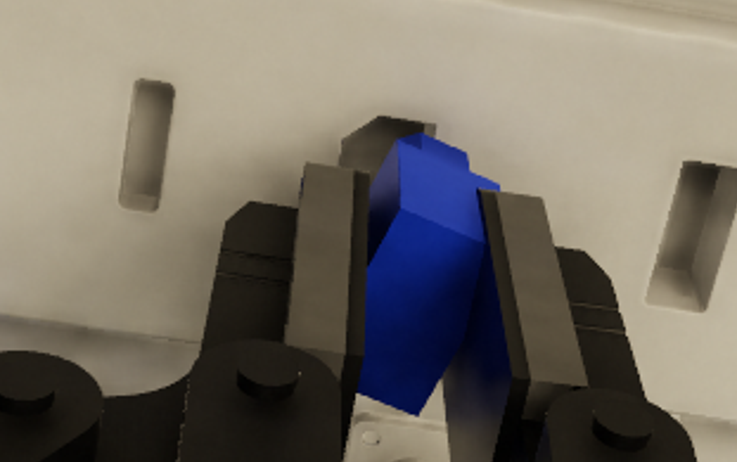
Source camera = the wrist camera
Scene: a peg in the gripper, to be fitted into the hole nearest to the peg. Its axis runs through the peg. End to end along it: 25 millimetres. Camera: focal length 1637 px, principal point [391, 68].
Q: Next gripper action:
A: Shift the peg 2.9 mm left. Then guide it straight in.
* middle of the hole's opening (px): [377, 190]
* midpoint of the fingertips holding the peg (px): [407, 291]
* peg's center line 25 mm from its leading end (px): [409, 313]
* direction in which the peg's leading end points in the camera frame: [-0.02, -0.39, 0.92]
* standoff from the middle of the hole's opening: 1.0 mm
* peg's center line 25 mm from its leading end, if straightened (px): [406, 316]
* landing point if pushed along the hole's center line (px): [403, 193]
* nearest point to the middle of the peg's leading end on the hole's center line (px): [377, 194]
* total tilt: 1°
